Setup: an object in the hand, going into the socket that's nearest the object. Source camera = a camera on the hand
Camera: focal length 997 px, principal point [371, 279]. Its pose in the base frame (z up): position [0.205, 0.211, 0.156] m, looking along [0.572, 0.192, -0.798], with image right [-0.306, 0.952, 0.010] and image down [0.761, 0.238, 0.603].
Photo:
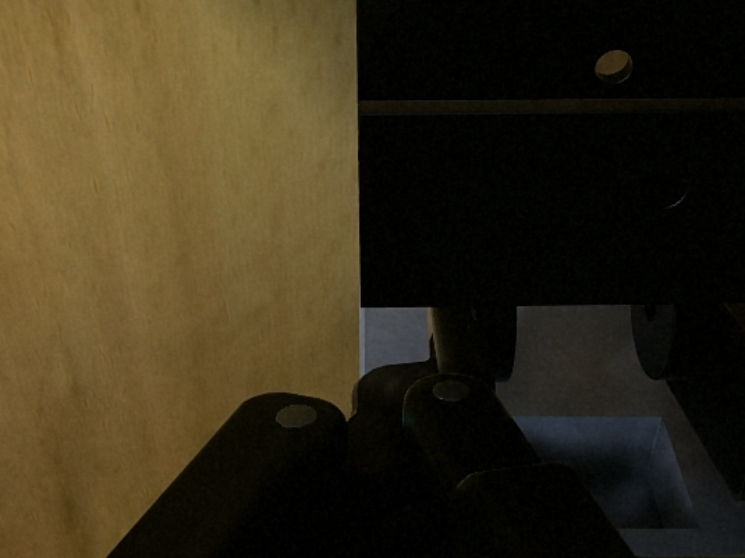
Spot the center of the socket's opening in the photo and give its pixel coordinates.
[572, 469]

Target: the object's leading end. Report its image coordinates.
[568, 358]

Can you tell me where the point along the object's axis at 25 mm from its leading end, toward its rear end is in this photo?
[590, 241]

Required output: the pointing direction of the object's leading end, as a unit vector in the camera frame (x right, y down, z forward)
[0.00, 0.76, 0.65]

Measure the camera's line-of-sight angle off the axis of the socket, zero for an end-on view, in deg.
44

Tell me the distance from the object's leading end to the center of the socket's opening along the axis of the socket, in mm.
17.9

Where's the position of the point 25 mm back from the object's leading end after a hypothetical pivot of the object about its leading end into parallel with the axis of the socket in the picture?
[590, 234]

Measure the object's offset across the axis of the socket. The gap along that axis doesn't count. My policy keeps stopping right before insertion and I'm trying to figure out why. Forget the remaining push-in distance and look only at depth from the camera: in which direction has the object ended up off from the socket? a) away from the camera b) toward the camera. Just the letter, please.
a

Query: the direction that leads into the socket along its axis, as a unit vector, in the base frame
[0.96, 0.29, 0.00]

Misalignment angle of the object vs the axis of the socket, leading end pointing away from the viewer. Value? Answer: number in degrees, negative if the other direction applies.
+4

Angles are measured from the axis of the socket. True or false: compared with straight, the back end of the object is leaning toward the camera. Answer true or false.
true

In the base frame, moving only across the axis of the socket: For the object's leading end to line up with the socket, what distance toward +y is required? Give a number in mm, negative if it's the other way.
+1.7

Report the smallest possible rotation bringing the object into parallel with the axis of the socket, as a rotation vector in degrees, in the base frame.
[1, -4, -1]

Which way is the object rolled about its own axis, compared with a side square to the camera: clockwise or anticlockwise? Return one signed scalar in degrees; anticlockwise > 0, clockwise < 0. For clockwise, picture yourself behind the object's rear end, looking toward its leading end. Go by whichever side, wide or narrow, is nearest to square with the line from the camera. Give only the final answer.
+17
